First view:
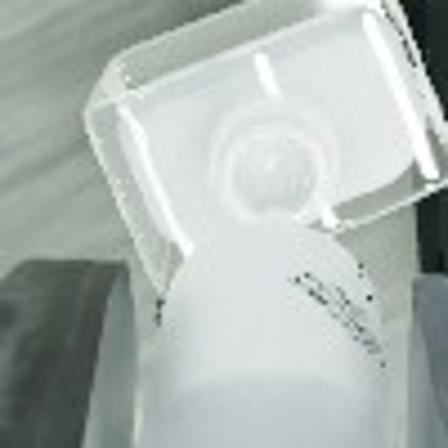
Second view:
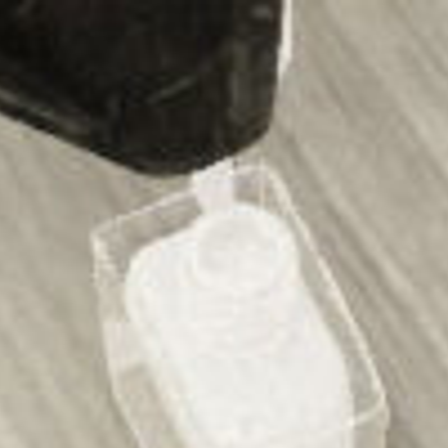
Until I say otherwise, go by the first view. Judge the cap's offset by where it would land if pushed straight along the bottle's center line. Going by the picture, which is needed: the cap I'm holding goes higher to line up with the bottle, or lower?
higher
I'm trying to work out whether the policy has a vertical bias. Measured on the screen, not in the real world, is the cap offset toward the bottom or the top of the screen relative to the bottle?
Bottom
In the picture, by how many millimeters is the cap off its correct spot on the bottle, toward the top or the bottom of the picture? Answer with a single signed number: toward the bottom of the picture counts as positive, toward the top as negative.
+2.0 mm
